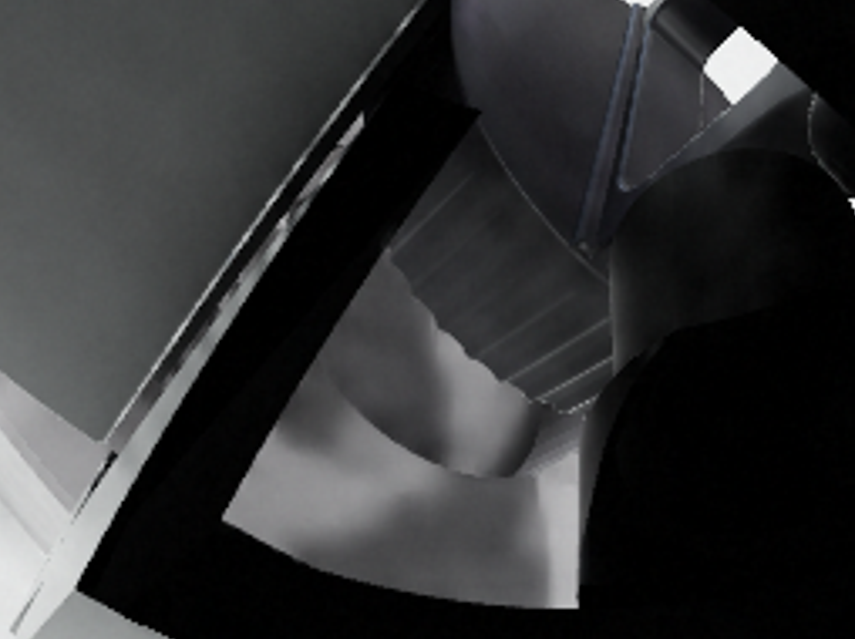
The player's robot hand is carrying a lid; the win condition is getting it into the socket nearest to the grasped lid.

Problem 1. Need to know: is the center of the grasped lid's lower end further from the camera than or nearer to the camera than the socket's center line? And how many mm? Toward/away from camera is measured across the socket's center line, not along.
nearer, 10.7 mm

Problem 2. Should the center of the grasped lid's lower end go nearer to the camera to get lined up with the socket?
no

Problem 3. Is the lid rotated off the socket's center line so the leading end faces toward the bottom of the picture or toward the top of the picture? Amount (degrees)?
down, 0.6 deg
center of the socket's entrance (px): (462, 293)
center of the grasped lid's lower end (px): (553, 217)
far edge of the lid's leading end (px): (631, 152)
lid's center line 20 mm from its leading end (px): (643, 140)
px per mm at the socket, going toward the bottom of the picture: 5.3
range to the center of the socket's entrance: 14.9 cm
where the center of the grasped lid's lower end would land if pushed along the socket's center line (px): (429, 316)
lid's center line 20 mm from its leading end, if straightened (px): (644, 141)
